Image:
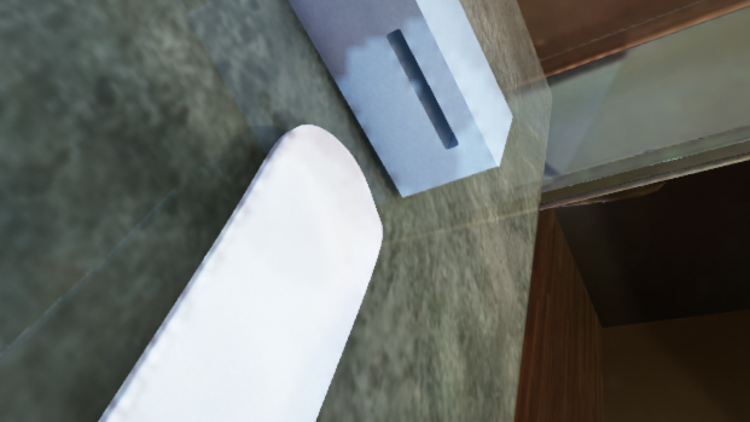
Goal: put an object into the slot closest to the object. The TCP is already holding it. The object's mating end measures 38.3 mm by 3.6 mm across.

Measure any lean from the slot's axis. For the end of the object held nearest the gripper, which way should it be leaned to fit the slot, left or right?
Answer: left

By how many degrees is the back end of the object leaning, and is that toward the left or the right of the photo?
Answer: 8°, toward the right.

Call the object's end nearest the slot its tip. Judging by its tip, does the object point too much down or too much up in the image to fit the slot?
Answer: down

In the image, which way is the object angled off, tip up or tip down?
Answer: Tip down

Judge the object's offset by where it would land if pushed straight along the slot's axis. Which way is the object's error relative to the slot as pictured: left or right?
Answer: Left

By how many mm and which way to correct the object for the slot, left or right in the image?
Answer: 12.1 mm right

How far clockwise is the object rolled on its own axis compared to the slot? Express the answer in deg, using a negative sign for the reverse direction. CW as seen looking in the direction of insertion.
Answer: -1

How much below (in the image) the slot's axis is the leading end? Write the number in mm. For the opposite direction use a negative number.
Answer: 10.2

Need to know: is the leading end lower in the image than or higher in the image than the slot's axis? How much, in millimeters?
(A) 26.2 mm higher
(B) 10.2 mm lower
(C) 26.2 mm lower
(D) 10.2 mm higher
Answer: B

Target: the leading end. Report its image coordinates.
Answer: (351, 164)

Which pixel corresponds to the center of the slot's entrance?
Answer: (423, 92)

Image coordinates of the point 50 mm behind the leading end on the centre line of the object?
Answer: (291, 279)

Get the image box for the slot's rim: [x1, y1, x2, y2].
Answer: [385, 27, 459, 150]

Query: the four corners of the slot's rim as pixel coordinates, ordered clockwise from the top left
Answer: (385, 35), (399, 27), (459, 145), (445, 150)

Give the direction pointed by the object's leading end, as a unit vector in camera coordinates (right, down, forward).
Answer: [0.17, -0.48, 0.86]

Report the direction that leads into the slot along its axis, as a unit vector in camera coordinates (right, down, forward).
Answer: [0.29, -0.52, 0.80]

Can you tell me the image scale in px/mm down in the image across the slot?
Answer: 3.2

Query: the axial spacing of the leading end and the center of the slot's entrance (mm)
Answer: 30.2 mm

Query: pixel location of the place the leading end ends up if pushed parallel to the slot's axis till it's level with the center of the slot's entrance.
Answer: (385, 118)

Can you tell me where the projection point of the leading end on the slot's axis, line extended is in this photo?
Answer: (394, 135)
